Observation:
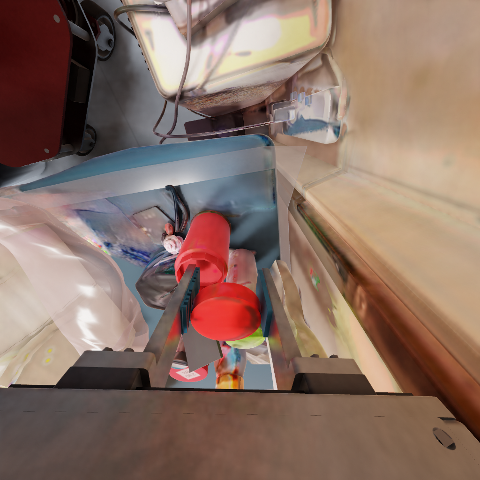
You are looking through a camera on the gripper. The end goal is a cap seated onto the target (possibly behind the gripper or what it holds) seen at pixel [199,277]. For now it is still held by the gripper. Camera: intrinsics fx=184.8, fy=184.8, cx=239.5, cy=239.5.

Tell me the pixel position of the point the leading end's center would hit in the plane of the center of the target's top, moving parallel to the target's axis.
(228, 276)
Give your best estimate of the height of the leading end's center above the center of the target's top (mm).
31.0
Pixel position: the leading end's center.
(226, 306)
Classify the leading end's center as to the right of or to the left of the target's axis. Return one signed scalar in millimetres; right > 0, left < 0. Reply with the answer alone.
23.8
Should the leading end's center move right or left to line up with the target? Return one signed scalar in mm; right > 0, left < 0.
-23.8
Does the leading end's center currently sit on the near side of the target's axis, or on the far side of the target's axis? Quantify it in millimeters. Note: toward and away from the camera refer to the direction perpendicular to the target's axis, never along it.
5.0 mm to the near side
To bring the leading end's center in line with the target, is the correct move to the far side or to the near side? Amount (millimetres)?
5.0 mm to the far side
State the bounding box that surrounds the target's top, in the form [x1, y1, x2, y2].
[175, 258, 223, 293]
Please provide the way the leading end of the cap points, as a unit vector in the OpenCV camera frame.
[-0.01, -0.51, 0.86]
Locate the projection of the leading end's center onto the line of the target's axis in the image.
(192, 307)
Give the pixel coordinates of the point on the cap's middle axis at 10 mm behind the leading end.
(226, 318)
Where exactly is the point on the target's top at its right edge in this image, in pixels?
(223, 279)
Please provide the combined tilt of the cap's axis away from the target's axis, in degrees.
1
